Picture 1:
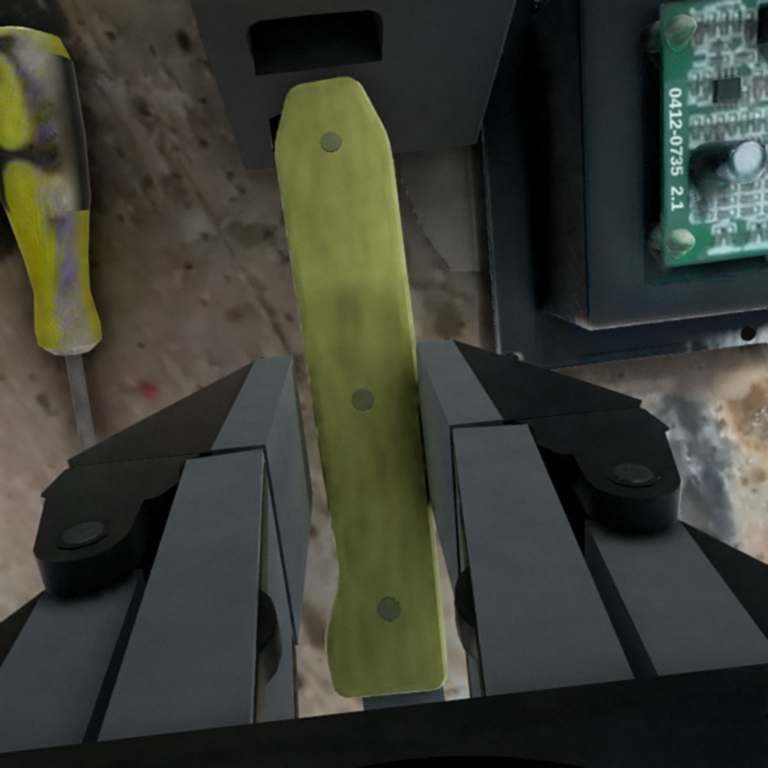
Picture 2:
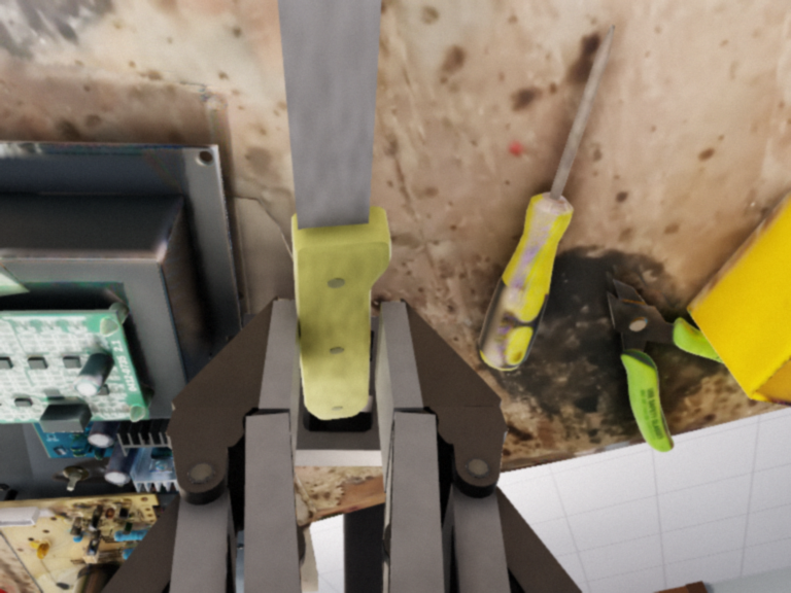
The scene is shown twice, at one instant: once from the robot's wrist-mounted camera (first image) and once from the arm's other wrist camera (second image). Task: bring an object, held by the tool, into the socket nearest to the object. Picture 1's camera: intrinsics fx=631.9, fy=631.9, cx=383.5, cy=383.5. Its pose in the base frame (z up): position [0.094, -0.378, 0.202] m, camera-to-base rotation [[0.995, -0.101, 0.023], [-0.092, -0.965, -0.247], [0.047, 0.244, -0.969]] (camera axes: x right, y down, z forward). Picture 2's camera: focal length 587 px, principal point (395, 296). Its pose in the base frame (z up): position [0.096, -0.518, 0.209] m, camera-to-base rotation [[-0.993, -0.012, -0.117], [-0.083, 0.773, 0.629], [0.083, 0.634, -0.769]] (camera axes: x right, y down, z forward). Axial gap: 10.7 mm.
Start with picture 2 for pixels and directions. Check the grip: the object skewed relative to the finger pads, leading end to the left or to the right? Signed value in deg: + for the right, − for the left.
2
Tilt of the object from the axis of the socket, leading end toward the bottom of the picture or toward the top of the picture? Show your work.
Leading end at (337, 408)
50 mm back along its center line: (336, 348)
If it were straight, that would be at (332, 370)
The difference has a component of 21.6 px toward the top of the picture
At about 3.42 px/mm, that's 21.6 / 3.42 = 6.3 mm
Its back end leans asin(6.3 / 50) = 7° that way, so its leading end points toward the bottom of the picture
Answer: down
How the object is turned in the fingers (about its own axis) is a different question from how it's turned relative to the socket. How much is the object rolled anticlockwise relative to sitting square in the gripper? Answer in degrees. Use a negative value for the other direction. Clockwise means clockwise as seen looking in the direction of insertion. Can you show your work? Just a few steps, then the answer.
Across its leading end, its midline runs from (317, 410) to (356, 405)
Square in the fingers, that would run from (317, 408) to (356, 407)
So it's rolled about 6° anticlockwise
Answer: 6
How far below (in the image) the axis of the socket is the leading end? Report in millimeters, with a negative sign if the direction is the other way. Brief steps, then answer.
Leading end at (337, 408), socket at (338, 413)
Gap along the axis ≈ 10.7 mm
Pushed straight in, it lands at (337, 414)
Its miss has a component of 0.4 px toward the bottom of the picture
Scale that way ≈ 2.67 px/mm
Offset = 0.4 / 2.67 = 0.1 mm
Answer: 0.1
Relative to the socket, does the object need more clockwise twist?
Yes.
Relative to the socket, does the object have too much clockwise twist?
No.
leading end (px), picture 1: (324, 89)
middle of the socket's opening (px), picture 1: (316, 43)
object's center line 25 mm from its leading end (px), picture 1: (340, 215)
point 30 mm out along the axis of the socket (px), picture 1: (336, 180)
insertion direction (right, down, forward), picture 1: [-0.15, -0.96, 0.23]
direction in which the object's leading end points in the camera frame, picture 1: [-0.13, -0.99, 0.11]
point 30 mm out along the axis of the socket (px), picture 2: (336, 395)
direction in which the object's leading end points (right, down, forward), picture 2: [-0.08, 0.50, 0.86]
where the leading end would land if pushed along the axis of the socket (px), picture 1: (317, 42)
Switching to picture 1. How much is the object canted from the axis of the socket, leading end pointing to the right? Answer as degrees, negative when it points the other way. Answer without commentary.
1
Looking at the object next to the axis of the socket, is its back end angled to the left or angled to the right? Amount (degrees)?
1° left
